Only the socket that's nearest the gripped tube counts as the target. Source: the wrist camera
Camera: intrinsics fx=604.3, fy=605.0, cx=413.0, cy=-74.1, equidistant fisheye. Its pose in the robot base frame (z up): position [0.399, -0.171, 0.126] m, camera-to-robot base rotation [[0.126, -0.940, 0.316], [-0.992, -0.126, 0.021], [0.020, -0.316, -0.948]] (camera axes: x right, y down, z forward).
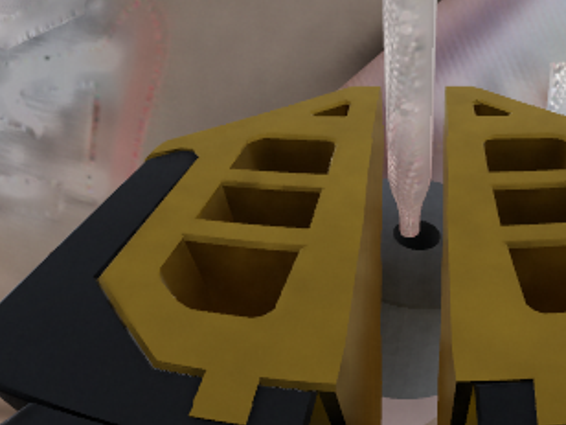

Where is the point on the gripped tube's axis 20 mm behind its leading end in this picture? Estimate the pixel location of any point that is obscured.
[409, 153]
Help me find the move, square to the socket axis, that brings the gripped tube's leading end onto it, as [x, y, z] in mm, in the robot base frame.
[0.9, -1.5, -1.5]
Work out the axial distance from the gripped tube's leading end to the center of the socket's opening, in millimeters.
2.4
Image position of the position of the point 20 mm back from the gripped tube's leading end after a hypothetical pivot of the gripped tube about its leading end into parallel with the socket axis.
[424, 135]
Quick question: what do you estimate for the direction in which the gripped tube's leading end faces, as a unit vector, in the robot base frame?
[-0.71, -0.10, -0.69]
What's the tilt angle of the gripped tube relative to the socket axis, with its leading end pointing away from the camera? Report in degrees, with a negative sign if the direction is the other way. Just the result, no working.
14
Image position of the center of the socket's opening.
[416, 234]
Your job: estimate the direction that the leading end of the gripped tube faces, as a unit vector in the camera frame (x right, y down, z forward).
[0.00, 0.90, 0.43]
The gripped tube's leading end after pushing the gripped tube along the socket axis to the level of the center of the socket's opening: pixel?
[408, 239]
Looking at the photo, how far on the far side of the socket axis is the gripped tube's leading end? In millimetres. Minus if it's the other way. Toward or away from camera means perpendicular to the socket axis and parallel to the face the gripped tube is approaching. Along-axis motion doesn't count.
-1.8
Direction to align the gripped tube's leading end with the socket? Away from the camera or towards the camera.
away
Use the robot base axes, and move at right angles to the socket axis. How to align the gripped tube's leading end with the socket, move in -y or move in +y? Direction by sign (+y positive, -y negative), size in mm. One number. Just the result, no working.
-1.5
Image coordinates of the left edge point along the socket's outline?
[393, 230]
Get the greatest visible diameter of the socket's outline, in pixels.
48
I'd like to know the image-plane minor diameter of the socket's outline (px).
30
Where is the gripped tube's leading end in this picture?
[409, 229]
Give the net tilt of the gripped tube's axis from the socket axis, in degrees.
15
